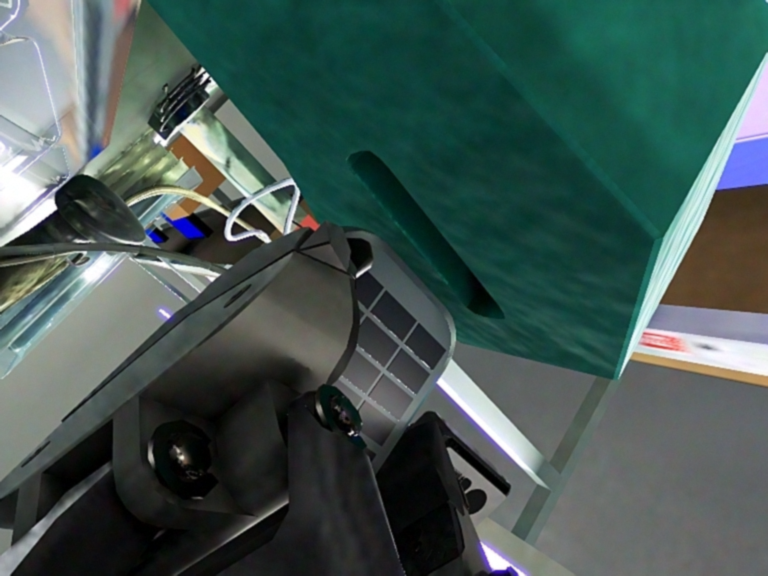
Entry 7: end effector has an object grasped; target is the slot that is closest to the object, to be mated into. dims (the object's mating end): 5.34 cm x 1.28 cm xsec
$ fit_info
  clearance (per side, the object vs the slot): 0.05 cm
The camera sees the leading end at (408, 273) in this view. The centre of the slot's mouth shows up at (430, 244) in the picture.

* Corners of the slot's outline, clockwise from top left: (339, 158), (371, 146), (511, 321), (472, 314)
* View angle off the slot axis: 65°
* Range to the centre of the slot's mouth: 11.3 cm
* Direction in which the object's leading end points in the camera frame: [0.58, -0.78, 0.24]
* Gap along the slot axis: 1.6 mm
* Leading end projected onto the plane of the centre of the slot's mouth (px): (412, 268)
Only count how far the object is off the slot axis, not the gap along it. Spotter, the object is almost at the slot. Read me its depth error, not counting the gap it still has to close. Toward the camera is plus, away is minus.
-18.8 mm
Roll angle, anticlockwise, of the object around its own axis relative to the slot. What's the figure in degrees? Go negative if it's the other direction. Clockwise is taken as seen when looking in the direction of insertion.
-5
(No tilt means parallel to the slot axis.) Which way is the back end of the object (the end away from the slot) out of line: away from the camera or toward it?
Away from the camera
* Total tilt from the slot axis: 4°
